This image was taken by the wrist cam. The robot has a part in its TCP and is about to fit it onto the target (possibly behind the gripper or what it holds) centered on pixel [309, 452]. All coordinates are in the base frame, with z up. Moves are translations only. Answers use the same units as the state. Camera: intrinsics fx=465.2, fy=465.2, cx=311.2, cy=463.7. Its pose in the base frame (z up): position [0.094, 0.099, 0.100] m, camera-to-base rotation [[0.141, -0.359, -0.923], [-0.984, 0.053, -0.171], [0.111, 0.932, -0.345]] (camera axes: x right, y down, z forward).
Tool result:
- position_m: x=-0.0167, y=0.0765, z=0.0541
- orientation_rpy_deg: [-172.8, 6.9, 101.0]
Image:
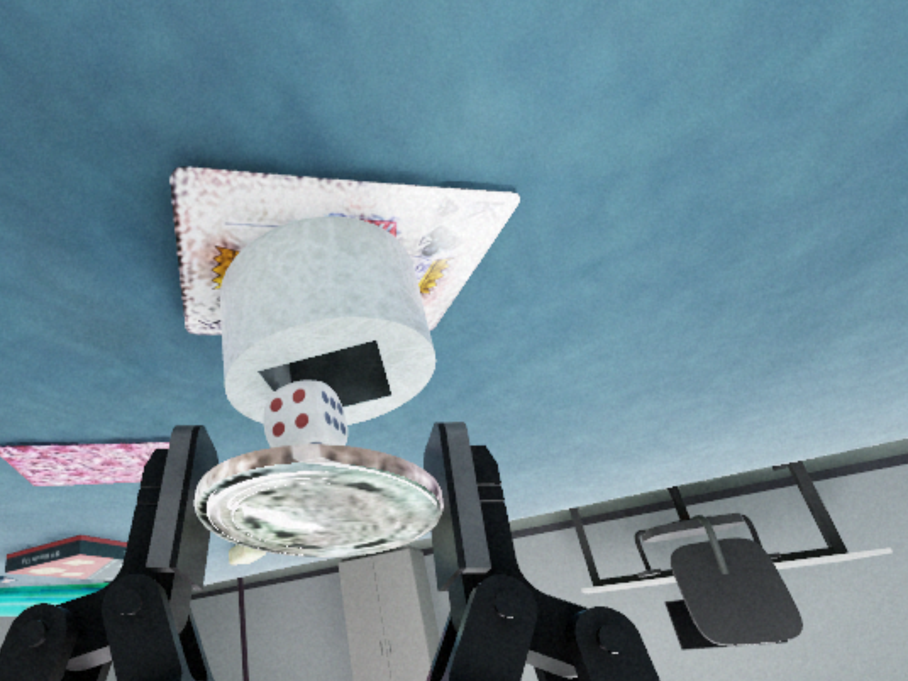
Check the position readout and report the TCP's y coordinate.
0.0765

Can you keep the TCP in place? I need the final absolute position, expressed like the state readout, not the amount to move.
x=-0.0167, y=0.0765, z=0.0541

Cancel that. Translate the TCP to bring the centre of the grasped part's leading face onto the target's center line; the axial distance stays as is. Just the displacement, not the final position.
x=-0.0026, y=0.0001, z=0.0000
